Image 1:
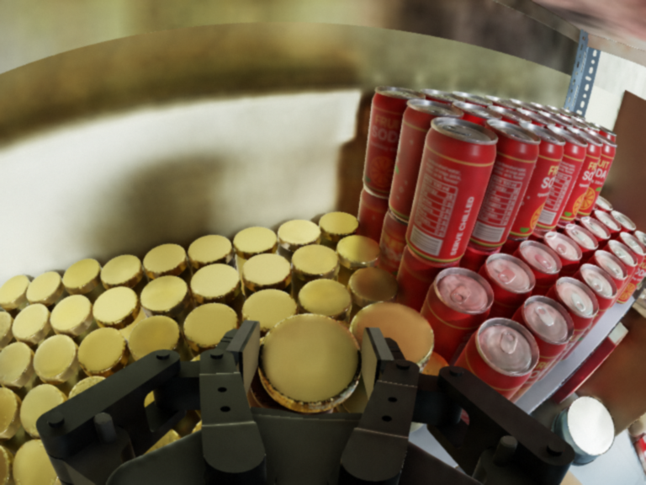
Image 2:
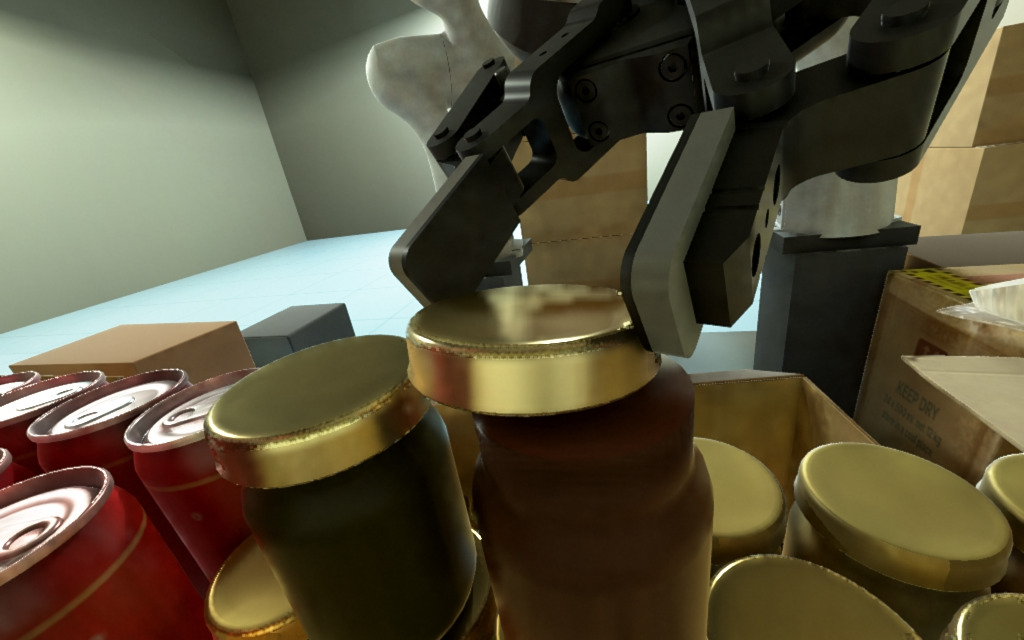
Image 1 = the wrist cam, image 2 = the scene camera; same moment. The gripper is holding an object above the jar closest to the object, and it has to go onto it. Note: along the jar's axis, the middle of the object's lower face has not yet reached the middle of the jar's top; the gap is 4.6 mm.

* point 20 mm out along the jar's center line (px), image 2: (567, 289)
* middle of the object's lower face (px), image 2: (532, 355)

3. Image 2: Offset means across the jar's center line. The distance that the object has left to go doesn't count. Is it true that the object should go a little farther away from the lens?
No

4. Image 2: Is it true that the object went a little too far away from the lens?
Yes

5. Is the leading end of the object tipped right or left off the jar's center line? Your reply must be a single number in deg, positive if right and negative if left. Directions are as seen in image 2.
-4
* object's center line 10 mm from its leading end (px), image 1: (310, 356)

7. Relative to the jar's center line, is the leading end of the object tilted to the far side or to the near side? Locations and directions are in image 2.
near side

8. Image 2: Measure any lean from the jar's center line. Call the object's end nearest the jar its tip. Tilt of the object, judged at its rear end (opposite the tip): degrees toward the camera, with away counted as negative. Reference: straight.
-6°
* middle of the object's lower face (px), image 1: (309, 364)
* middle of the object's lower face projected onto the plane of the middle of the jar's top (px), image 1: (309, 369)
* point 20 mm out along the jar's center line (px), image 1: (288, 347)
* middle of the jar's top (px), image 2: (576, 384)
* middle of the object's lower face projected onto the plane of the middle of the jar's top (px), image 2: (534, 374)
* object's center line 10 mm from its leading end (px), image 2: (529, 309)
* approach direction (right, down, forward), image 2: [0.14, 0.92, 0.37]
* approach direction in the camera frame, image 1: [-0.05, 0.79, 0.61]
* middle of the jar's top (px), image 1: (289, 369)

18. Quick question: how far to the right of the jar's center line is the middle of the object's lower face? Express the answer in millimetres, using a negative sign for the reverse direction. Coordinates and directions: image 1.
10

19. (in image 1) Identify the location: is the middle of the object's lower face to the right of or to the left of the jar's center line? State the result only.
right
